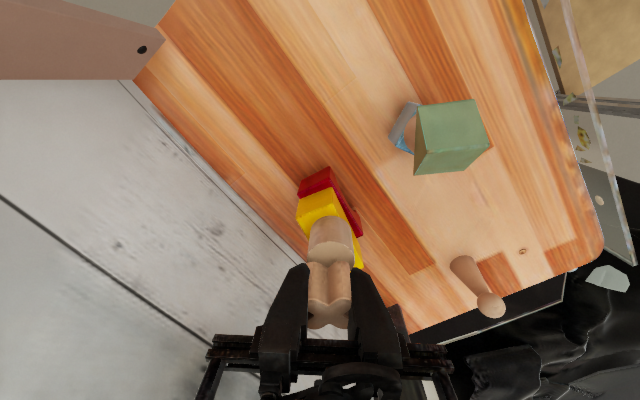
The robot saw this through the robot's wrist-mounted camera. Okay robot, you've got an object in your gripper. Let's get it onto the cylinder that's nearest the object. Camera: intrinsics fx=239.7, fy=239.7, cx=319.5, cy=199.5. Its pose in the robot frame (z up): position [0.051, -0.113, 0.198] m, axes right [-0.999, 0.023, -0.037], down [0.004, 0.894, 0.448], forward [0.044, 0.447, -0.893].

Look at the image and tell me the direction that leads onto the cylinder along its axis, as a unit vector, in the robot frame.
[0.00, 0.00, -1.00]
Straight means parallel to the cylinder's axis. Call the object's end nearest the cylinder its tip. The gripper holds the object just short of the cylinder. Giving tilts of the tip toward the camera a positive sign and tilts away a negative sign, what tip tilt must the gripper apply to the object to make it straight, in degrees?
-5°
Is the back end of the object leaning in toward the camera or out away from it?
away
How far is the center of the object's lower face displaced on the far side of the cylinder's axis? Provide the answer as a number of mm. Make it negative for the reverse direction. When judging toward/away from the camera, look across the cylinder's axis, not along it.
+10.6
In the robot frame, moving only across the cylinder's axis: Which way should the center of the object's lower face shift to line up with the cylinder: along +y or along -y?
-y
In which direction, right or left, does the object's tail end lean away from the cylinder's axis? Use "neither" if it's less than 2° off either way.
neither
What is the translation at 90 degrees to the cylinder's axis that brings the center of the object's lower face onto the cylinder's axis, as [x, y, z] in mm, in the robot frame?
[-1.6, -10.6, 0.0]
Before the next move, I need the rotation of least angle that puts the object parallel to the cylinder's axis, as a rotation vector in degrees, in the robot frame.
[5, 1, 0]
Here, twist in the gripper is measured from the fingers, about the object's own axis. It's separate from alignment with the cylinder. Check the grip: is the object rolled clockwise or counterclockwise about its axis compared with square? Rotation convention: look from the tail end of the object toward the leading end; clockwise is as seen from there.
Counterclockwise
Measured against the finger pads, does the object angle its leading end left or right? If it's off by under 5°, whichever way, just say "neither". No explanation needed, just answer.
neither
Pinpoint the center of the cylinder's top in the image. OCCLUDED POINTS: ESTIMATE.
[330, 261]
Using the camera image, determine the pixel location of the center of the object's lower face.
[328, 276]
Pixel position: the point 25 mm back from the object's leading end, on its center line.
[328, 315]
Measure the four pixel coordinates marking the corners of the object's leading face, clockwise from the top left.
[304, 261], [349, 260], [349, 290], [308, 291]
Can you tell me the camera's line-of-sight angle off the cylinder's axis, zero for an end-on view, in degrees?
41°
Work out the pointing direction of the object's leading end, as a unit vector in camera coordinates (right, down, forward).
[0.02, -0.52, 0.85]
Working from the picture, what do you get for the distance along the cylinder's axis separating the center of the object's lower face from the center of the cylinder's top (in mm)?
1.5 mm
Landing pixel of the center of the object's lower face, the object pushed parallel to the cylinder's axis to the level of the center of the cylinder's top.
[328, 275]
